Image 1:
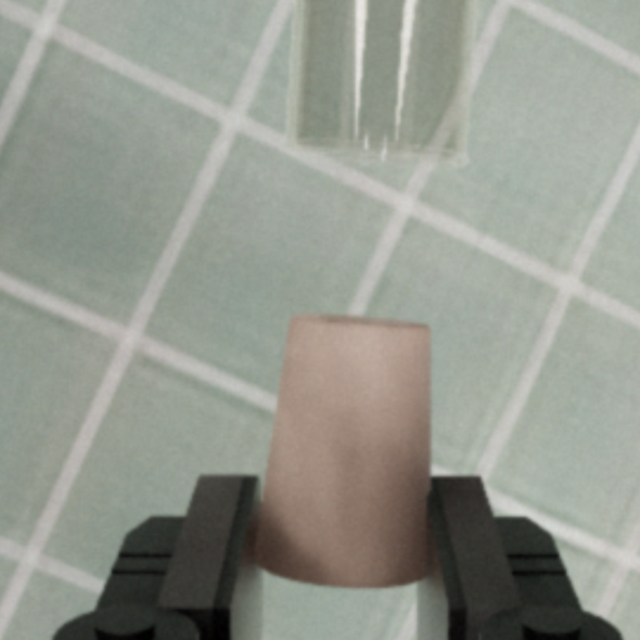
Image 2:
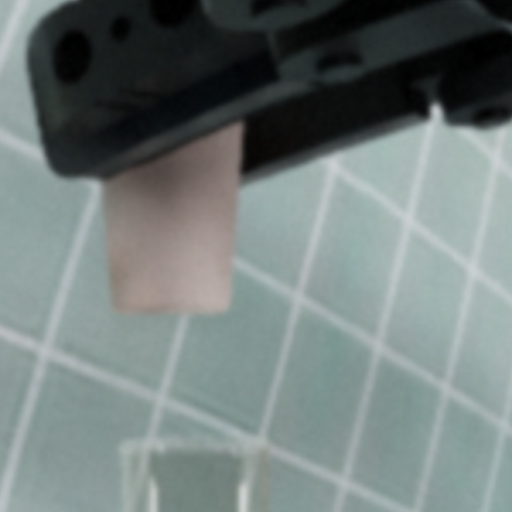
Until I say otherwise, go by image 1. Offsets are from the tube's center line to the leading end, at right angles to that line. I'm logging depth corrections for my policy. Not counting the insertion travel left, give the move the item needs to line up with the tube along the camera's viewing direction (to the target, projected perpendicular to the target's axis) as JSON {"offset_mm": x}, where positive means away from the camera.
{"offset_mm": -3.8}
